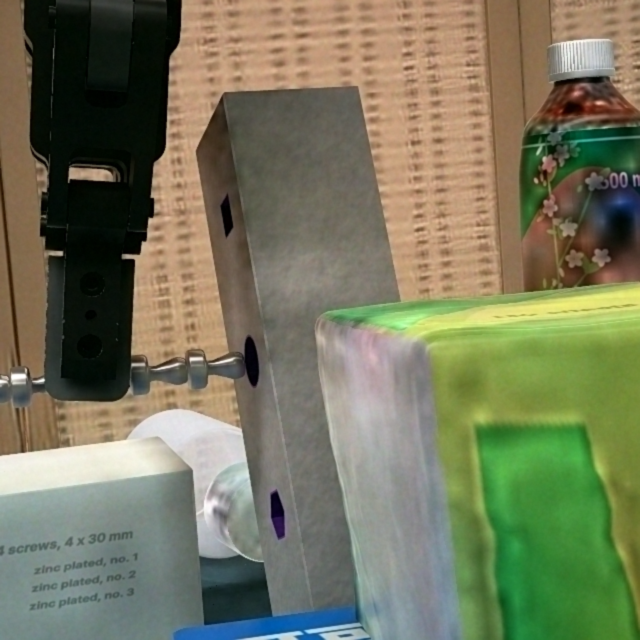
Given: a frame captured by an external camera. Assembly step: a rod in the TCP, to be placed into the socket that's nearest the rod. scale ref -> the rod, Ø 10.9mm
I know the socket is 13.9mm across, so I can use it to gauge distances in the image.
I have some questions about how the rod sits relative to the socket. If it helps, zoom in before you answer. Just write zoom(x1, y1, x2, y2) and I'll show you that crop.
zoom(110, 300, 300, 490)
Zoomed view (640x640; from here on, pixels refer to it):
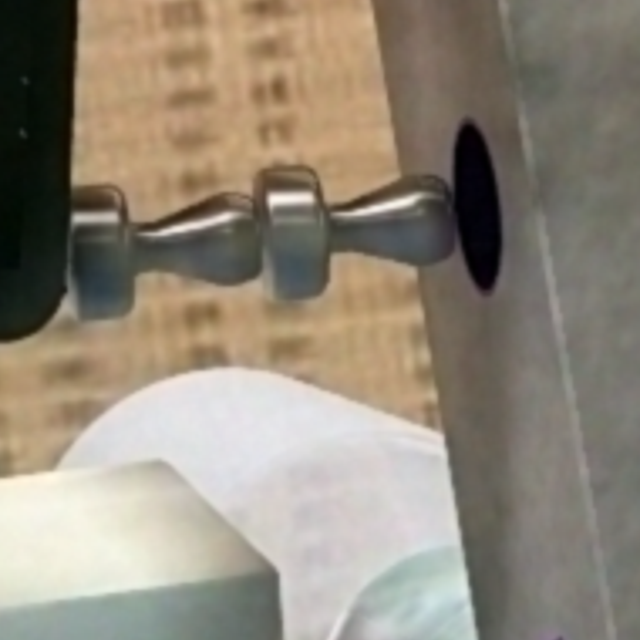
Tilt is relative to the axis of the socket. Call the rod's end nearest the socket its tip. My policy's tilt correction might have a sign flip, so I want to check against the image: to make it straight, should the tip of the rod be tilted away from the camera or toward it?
The tip should be tilted away from the camera.
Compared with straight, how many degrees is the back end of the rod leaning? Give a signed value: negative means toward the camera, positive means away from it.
+6.3°
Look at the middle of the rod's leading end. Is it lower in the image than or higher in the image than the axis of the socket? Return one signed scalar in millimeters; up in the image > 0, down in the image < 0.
-0.6
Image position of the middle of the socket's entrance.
(476, 206)
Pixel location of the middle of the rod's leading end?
(451, 216)
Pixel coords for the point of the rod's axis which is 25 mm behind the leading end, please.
(146, 247)
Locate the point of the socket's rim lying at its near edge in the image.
(498, 204)
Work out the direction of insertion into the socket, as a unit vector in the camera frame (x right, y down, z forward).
[0.95, -0.10, 0.31]
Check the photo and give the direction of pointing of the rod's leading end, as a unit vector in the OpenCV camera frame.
[0.97, -0.09, 0.20]
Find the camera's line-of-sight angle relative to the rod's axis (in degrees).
81.7°
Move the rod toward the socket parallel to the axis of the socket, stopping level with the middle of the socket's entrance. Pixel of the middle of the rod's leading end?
(478, 213)
